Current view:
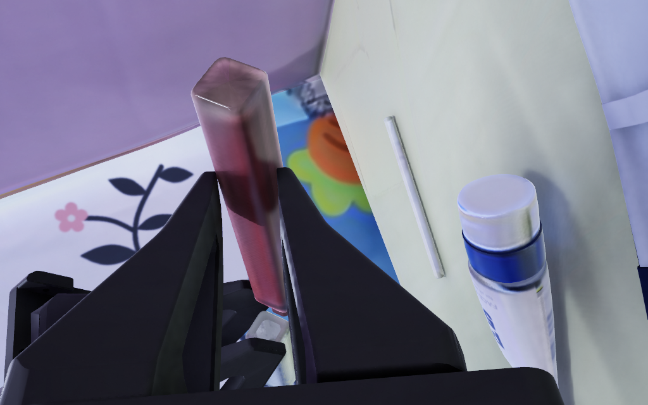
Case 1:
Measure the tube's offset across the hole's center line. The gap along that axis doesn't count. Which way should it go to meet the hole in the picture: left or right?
Left
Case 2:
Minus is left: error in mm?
6.4 mm
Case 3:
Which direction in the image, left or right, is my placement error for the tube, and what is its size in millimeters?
Right, 6.4 mm
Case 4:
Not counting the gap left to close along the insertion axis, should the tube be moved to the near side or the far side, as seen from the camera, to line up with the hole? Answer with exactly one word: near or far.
near
